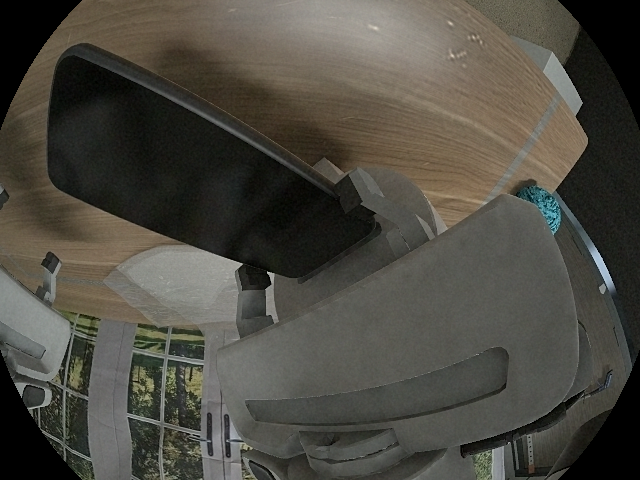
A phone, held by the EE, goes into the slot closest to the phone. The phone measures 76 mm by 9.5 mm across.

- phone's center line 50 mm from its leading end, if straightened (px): [273, 223]
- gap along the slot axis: 3 mm
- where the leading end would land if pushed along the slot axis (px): [338, 253]
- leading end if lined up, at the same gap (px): [331, 255]
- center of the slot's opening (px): [334, 256]
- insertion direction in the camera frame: [0.70, 0.34, 0.63]
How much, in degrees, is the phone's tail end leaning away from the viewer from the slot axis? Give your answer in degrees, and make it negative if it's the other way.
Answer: -0.8
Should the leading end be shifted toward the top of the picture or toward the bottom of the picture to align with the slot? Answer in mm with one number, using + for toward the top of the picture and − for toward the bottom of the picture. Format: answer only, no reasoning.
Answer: -3
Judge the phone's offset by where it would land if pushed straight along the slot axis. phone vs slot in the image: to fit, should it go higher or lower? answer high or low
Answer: low
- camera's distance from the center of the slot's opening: 15.7 cm
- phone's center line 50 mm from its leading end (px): [273, 224]
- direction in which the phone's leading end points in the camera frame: [0.69, 0.33, 0.64]
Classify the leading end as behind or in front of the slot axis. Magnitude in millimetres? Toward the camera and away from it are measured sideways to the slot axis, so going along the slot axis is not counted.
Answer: in front, 2 mm
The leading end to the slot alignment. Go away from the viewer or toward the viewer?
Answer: away
